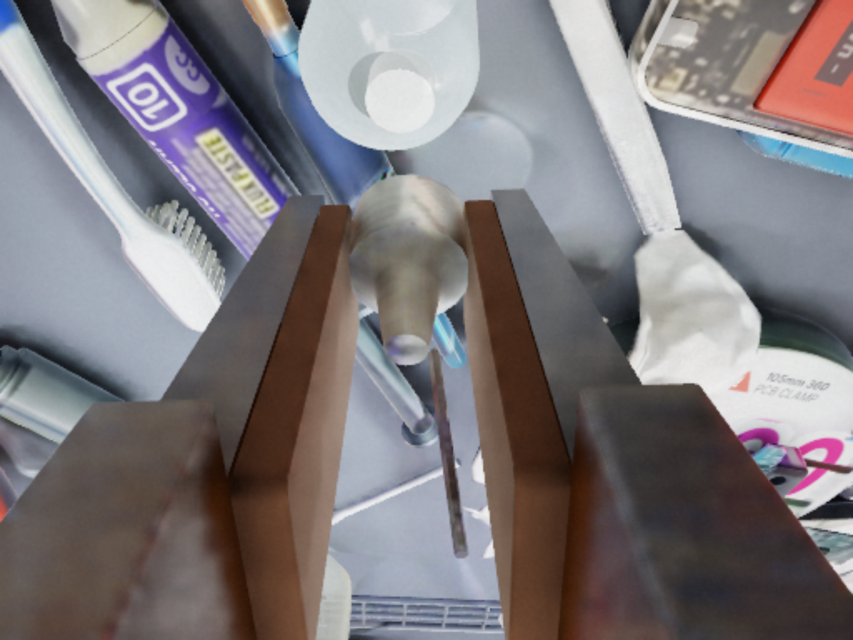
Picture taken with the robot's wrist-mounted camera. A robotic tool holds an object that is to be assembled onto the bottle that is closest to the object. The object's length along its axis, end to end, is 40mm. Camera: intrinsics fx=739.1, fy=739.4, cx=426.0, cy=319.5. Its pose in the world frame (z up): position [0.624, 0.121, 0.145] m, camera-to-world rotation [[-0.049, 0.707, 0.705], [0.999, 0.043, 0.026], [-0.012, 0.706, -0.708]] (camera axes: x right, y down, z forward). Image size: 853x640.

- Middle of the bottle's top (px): [400, 102]
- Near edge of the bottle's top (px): [401, 68]
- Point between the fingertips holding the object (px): [409, 263]
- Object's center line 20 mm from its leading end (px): [406, 351]
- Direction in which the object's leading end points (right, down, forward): [0.00, -0.69, 0.72]
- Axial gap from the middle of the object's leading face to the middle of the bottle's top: 27 mm
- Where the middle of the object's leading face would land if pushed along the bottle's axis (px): [415, 104]

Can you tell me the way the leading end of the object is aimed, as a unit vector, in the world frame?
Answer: [0.02, -0.01, -1.00]

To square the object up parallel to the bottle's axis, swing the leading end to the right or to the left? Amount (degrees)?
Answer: 1° right

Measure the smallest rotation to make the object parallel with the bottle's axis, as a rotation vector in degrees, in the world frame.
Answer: [1, 1, 0]

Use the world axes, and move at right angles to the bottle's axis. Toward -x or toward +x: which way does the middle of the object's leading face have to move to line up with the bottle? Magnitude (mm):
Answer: 0 mm

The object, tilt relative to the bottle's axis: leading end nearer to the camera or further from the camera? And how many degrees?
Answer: 1° further

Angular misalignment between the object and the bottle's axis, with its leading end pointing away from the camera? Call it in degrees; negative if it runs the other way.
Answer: 1

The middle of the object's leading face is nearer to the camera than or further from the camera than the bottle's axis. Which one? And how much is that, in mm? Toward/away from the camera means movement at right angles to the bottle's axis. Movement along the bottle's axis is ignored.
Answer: 0 mm
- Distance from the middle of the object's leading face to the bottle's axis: 2 mm
